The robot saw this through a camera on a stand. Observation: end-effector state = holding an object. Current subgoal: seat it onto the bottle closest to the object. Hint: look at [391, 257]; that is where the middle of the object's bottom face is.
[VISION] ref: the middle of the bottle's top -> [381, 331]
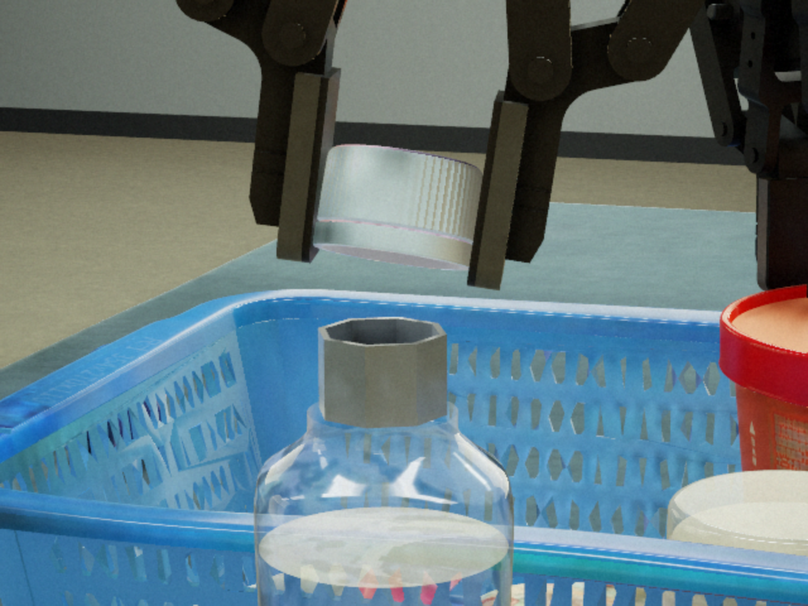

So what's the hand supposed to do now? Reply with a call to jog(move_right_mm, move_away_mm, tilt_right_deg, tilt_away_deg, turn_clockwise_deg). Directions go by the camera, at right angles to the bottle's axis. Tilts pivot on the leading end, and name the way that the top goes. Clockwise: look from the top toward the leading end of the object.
jog(-2.1, 5.8, -9, -16, 0)

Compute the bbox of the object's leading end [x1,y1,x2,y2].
[311, 243, 471, 270]

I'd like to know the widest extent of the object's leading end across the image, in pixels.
162

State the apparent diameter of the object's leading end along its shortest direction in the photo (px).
12

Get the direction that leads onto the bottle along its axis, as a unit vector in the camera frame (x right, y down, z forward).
[0.01, 0.98, 0.22]

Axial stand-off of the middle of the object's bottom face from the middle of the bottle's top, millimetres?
16.4 mm

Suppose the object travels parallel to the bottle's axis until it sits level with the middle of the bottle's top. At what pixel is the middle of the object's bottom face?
[392, 337]
